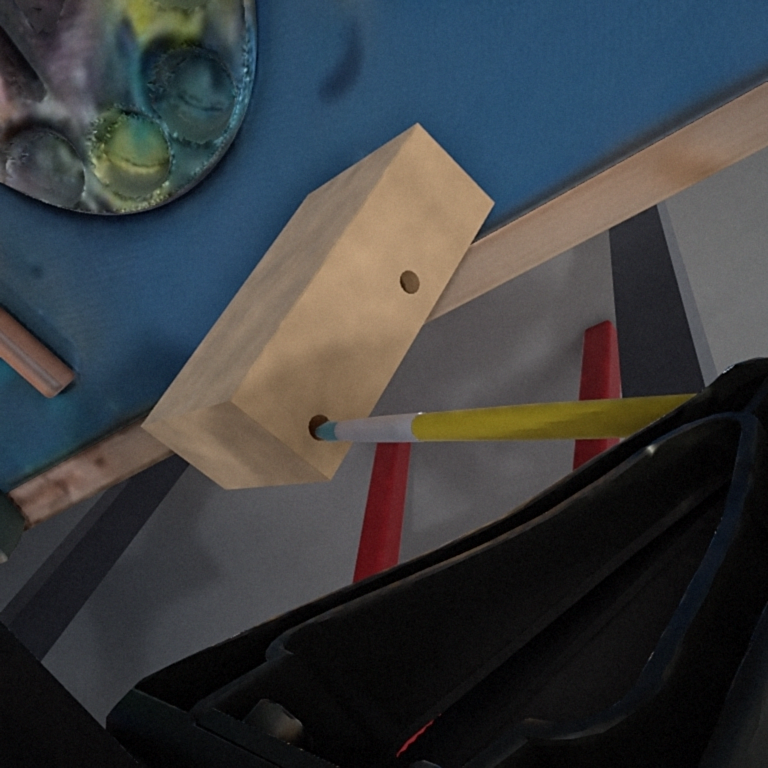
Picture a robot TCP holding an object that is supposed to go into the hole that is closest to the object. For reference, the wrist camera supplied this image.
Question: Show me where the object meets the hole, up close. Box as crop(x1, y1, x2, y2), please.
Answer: crop(280, 380, 410, 510)
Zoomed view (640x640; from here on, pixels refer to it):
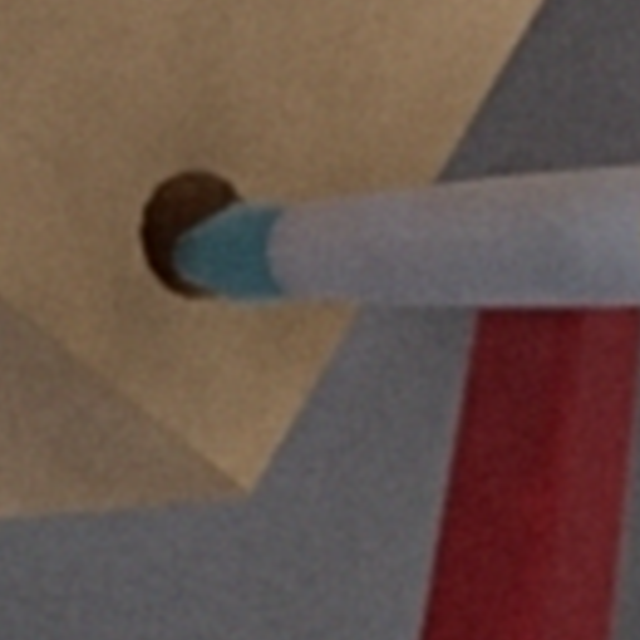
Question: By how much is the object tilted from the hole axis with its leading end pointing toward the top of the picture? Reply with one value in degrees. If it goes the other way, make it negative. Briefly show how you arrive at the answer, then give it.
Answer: Leading end at (189, 256)
30 mm back along its center line: (517, 241)
If it were straight, that would be at (543, 193)
The difference has a component of 42.4 px toward the bottom of the picture
At about 24.82 px/mm, that's 42.4 / 24.82 = 1.7 mm
Its tail end leans asin(1.7 / 30) = 3° that way, so its leading end points toward the top of the picture
Answer: 3
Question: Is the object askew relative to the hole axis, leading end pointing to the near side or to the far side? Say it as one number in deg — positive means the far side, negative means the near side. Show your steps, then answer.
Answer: If it were straight, the object would be seen about 29° from end-on
It's seen about 26° from end-on
Its tail end leans 29 - 26 = 3° to the near side, so its leading end points to the far side
Answer: 3
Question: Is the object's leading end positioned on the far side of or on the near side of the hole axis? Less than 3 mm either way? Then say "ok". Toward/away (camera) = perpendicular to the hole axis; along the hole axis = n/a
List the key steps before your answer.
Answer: Leading end at (189, 256), hole at (197, 234)
Gap along the axis ≈ 3.1 mm
Pushed straight in, it lands at (158, 262)
Its miss has a component of 43.4 px to the near side
Scale that way ≈ 18.76 px/mm
Offset = 43.4 / 18.76 = 2.3 mm
Answer: ok
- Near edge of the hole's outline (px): (139, 245)
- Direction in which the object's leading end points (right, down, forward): [-0.50, 0.07, 0.86]
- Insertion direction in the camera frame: [-0.54, 0.13, 0.83]
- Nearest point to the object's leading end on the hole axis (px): (229, 228)
